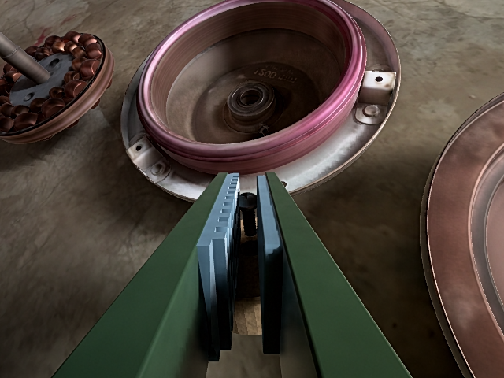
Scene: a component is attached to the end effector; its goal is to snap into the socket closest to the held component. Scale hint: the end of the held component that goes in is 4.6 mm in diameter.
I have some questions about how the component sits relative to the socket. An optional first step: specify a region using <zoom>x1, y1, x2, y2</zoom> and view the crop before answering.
<zoom>200, 170, 310, 280</zoom>
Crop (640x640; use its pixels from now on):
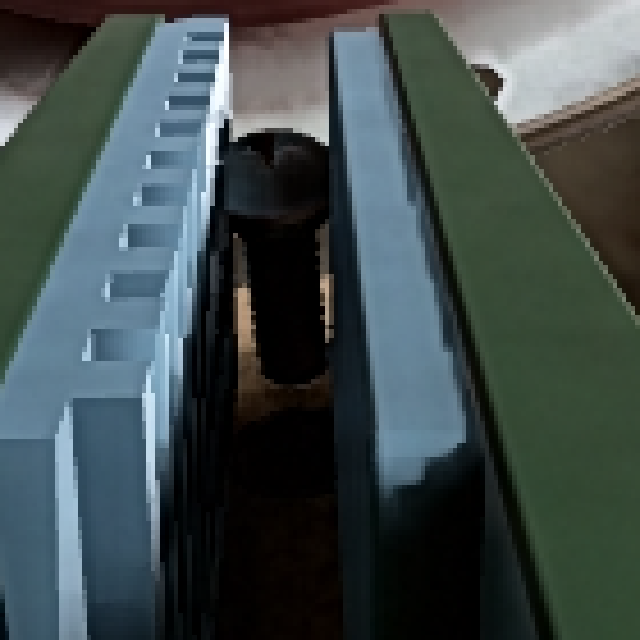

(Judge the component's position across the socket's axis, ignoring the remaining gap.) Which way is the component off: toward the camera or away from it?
Away from the camera, 4.7 mm.

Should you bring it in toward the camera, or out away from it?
In toward the camera

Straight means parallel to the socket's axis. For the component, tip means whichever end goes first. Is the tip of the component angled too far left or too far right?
Too far left

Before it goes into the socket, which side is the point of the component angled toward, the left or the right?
It's angled toward the left.

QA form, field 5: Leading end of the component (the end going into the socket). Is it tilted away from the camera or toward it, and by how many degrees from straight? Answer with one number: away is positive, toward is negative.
5°
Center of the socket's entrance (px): [300, 449]
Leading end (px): [294, 368]
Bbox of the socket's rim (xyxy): [238, 412, 363, 490]
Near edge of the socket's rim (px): [306, 489]
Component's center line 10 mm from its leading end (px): [279, 235]
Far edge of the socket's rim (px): [295, 413]
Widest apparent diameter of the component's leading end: 72 px
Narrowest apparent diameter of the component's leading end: 44 px
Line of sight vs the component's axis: 53°
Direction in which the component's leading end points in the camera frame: [0.09, 0.90, 0.44]
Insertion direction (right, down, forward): [0.12, 0.92, 0.36]
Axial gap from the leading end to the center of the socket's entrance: 2.8 mm
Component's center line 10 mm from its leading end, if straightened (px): [273, 229]
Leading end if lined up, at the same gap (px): [295, 411]
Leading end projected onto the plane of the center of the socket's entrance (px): [299, 405]
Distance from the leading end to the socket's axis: 4.8 mm
